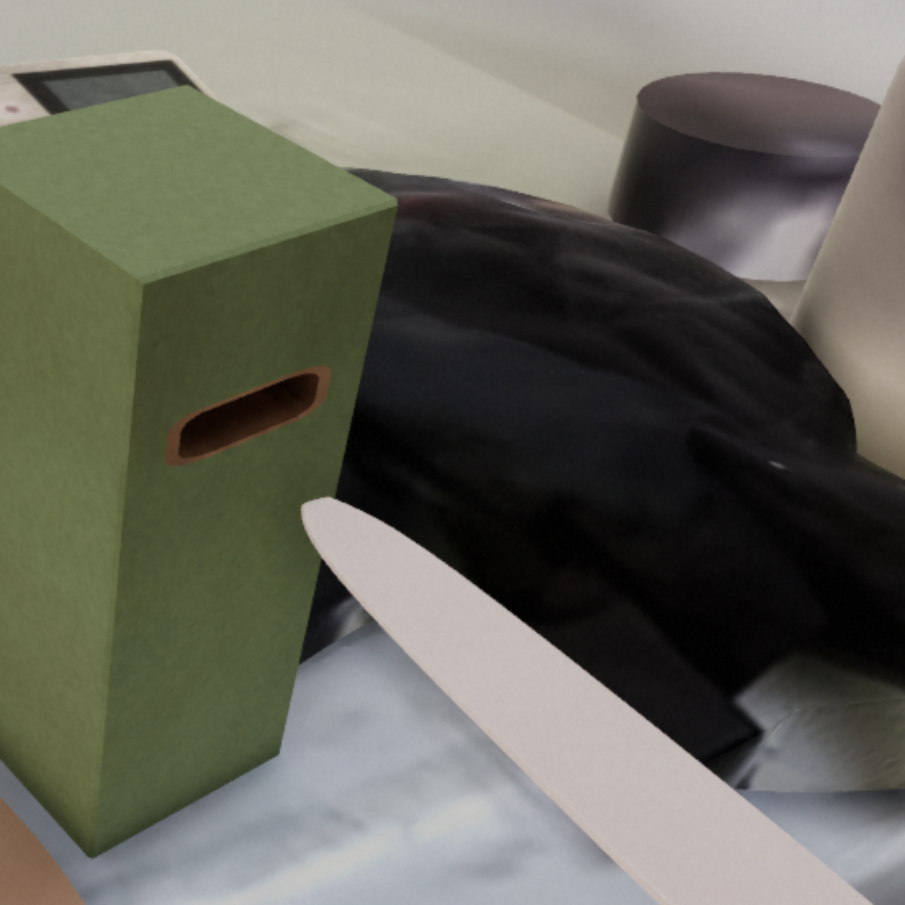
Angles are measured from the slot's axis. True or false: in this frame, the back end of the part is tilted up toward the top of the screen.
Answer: False
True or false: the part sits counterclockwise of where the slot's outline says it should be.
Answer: False.
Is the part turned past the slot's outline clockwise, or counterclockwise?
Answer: clockwise
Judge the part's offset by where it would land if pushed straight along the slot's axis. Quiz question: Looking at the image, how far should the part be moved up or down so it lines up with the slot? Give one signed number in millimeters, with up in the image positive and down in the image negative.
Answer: +3.1 mm
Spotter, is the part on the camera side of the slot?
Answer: No
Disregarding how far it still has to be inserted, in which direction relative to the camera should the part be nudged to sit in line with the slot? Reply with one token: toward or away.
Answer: toward
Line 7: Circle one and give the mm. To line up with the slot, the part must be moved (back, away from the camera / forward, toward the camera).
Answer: Forward, toward the camera, 2.9 mm
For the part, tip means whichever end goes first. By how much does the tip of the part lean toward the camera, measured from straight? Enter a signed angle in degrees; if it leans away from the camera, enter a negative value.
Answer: 5°
